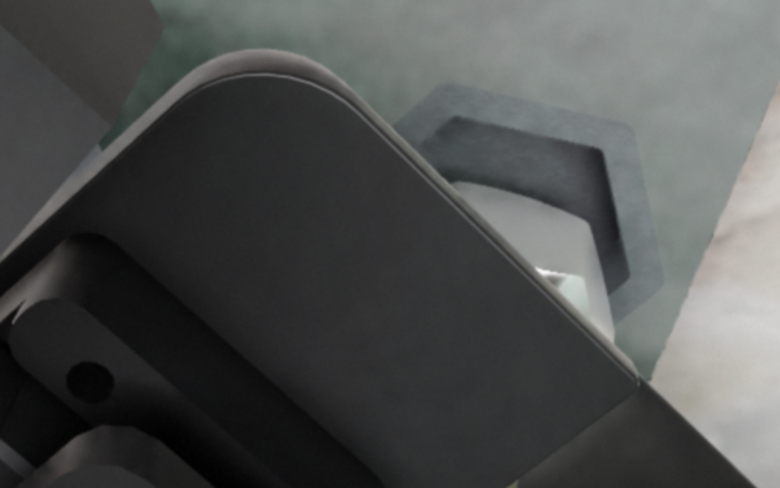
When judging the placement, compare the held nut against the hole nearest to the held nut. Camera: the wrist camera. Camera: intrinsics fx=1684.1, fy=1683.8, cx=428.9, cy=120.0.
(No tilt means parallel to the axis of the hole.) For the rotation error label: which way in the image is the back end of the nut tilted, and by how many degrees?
Left, 10°
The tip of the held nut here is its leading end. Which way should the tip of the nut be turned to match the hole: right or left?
Left
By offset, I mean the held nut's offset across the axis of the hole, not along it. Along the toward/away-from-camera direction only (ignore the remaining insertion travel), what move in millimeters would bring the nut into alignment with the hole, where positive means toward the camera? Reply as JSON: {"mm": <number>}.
{"mm": 2.4}
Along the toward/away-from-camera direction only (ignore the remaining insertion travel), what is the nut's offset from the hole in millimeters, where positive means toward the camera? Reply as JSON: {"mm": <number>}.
{"mm": -2.4}
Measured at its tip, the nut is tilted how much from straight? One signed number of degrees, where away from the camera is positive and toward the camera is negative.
+2°
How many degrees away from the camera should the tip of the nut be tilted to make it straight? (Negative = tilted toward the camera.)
-2°
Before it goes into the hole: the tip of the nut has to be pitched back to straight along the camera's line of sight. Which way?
Toward the lens
